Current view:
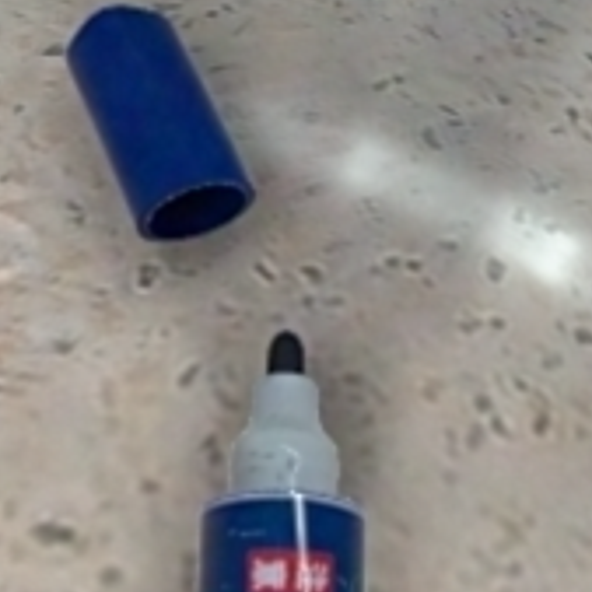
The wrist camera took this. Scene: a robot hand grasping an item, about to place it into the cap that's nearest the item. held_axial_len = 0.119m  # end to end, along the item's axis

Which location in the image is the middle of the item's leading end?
[286, 331]
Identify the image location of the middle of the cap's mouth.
[197, 212]
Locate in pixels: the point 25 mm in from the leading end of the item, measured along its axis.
[282, 524]
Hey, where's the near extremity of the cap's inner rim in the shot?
[186, 191]
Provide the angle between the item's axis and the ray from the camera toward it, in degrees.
60 degrees
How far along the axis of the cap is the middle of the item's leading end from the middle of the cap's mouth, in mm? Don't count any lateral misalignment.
19.6 mm
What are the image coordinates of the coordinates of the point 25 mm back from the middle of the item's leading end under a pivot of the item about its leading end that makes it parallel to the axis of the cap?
[359, 521]
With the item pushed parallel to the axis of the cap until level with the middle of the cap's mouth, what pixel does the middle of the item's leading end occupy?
[230, 201]
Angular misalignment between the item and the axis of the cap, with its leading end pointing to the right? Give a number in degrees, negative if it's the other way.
19
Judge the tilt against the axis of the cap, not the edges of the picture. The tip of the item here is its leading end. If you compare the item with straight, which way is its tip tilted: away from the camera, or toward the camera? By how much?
Away from the camera, 14 degrees
